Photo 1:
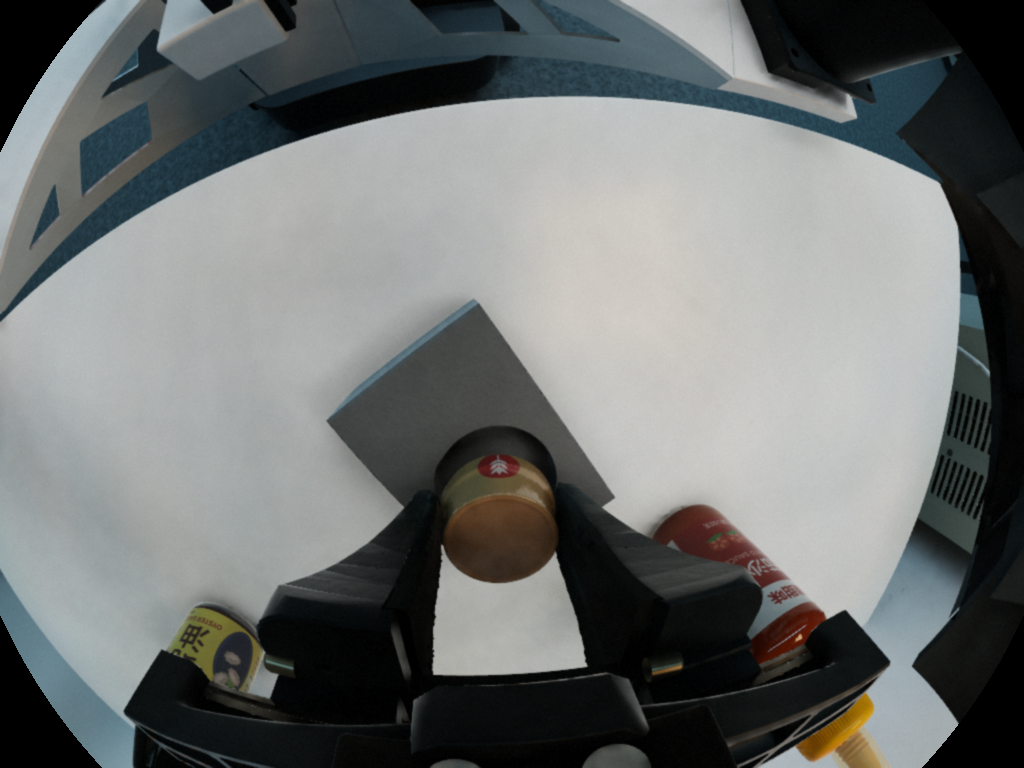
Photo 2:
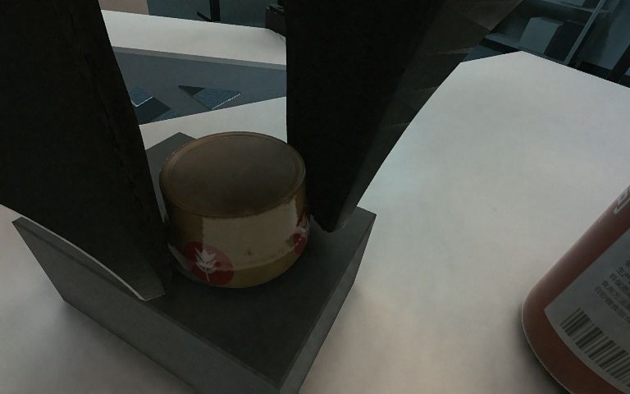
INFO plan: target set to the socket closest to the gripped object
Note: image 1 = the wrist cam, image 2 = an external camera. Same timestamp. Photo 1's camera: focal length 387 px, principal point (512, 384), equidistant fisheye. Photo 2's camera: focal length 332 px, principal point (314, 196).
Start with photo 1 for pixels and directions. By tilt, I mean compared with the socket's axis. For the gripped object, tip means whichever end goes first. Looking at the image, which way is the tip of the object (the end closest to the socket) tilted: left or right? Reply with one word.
right
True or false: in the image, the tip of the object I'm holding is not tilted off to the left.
True
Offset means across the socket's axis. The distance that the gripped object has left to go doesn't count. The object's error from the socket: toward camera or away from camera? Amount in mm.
Away from camera, 5 mm.
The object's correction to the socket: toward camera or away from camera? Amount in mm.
Toward camera, 5 mm.
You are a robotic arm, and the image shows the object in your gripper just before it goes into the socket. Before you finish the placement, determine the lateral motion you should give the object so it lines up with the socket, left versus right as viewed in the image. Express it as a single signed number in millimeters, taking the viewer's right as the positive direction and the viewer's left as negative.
+1 mm
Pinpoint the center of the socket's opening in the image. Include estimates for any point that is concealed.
(496, 483)
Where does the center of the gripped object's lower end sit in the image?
(497, 502)
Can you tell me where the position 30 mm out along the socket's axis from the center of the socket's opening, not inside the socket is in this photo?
(508, 539)
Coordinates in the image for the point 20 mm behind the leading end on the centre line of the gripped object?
(501, 540)
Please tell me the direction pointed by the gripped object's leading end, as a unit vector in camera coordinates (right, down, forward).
[-0.08, -0.25, 0.96]
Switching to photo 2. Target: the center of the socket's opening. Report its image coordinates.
(236, 226)
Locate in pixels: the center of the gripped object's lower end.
(242, 231)
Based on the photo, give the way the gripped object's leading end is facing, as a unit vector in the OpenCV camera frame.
[-0.07, 0.75, 0.66]
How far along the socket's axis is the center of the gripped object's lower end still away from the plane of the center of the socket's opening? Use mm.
3 mm
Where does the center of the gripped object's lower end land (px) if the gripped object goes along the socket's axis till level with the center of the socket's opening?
(242, 239)
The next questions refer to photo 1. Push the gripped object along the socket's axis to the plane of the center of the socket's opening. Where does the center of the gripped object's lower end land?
(496, 497)
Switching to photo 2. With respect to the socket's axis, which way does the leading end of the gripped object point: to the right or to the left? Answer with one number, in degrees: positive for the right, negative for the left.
3
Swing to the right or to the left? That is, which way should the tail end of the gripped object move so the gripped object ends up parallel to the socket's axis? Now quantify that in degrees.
Right, 3 degrees
